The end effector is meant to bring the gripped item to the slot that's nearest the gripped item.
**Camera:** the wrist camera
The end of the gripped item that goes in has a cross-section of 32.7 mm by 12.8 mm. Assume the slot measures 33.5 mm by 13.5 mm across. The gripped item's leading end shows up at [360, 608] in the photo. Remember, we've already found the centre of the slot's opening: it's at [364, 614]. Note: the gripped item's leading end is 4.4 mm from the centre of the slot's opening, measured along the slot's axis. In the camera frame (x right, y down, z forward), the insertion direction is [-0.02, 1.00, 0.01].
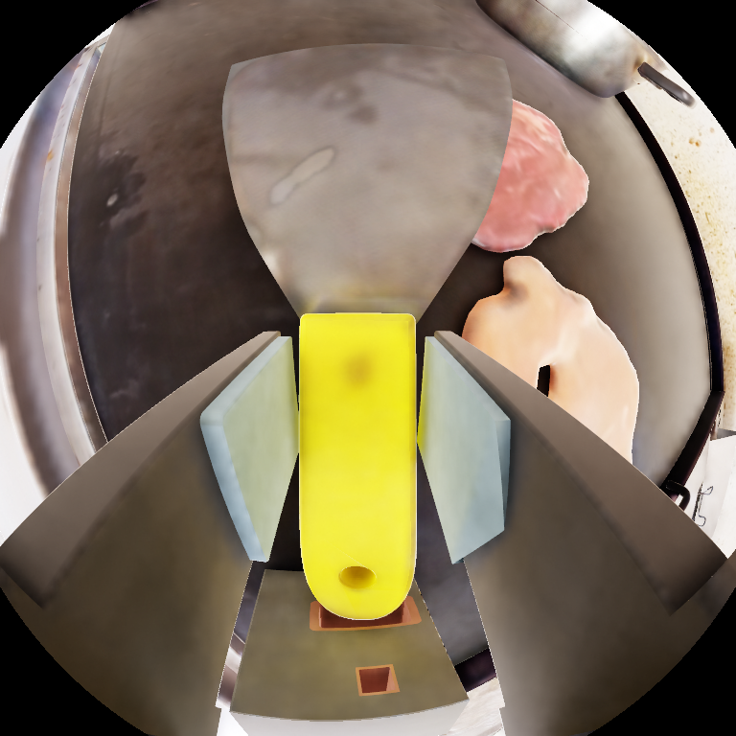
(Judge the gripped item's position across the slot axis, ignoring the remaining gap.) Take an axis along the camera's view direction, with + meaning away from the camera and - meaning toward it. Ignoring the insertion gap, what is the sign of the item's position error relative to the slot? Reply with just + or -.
-
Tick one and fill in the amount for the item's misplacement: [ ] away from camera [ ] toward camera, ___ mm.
Toward camera, 0.9 mm
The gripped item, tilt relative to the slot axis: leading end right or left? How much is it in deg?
right, 1°
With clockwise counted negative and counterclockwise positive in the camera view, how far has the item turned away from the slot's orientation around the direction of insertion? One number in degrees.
-10°
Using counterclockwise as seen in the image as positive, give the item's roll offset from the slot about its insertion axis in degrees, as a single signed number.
-10
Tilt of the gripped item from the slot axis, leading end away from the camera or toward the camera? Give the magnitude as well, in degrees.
away, 7°
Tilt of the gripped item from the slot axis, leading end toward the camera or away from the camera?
away
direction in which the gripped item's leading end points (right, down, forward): [-0.01, 0.99, 0.13]
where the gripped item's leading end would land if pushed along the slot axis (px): [359, 615]
